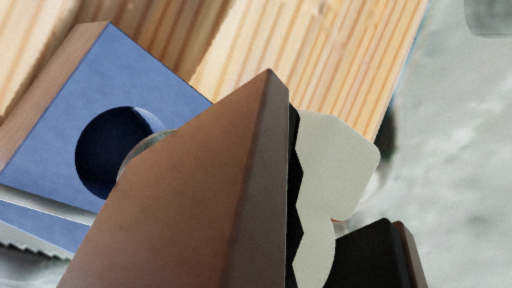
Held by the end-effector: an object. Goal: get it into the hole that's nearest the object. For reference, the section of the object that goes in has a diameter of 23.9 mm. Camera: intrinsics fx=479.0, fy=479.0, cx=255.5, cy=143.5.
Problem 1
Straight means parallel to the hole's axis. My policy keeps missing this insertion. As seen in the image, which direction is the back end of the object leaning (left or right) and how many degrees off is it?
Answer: Left, 3 degrees
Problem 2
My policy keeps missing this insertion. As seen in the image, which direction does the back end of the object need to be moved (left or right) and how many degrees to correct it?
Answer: Right, 3 degrees
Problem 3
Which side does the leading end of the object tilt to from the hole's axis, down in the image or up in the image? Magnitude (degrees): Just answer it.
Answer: 1° down
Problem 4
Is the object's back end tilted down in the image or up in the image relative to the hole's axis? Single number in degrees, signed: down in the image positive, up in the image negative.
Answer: -1
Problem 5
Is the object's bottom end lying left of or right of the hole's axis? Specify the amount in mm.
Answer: 0 mm
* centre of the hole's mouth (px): [125, 155]
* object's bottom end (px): [174, 186]
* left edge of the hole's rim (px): [74, 161]
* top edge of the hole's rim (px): [122, 106]
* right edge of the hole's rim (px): [171, 149]
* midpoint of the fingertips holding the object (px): [275, 204]
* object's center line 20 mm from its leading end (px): [216, 215]
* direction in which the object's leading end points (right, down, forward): [-0.50, -0.16, 0.85]
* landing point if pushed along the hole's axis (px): [125, 155]
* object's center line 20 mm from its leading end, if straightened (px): [222, 216]
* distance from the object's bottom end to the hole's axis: 0 mm
